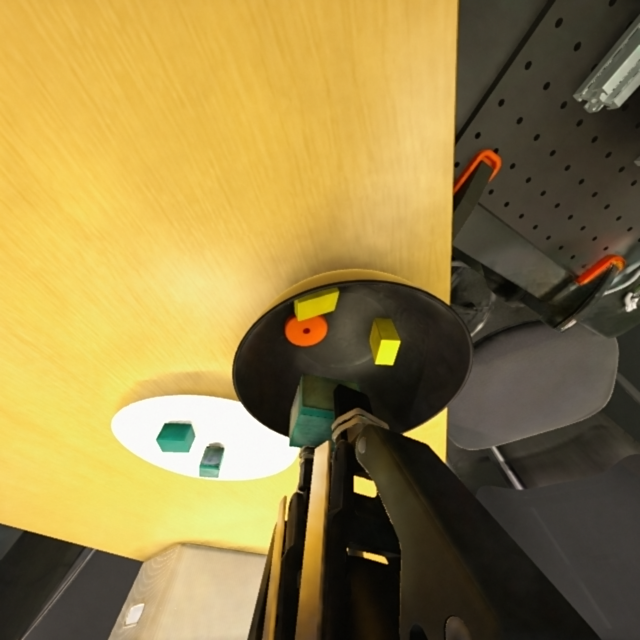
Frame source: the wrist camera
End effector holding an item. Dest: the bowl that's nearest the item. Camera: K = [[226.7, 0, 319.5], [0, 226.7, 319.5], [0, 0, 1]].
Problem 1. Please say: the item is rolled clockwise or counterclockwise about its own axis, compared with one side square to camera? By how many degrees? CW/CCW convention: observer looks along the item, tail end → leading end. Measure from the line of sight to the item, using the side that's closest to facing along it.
Clockwise, 20°
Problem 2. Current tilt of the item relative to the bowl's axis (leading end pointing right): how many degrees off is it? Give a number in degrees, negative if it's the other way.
-2
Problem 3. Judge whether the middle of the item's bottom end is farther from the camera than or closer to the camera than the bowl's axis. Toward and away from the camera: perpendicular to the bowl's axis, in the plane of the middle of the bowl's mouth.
Closer
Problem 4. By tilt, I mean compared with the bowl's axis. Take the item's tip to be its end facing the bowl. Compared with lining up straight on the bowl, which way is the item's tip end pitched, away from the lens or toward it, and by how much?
Away from the lens, 7°
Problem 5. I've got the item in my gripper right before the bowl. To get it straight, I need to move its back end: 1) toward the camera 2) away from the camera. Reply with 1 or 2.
2
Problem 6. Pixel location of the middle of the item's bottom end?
(323, 397)
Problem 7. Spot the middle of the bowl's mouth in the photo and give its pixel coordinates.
(352, 386)
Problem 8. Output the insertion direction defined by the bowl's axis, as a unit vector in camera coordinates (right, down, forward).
[-0.04, -0.57, 0.82]
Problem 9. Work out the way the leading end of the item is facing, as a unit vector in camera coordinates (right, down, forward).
[-0.06, -0.47, 0.88]
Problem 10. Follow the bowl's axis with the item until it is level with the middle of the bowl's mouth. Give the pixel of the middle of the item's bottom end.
(322, 386)
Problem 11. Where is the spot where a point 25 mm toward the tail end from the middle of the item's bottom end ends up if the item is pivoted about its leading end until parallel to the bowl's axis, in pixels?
(325, 432)
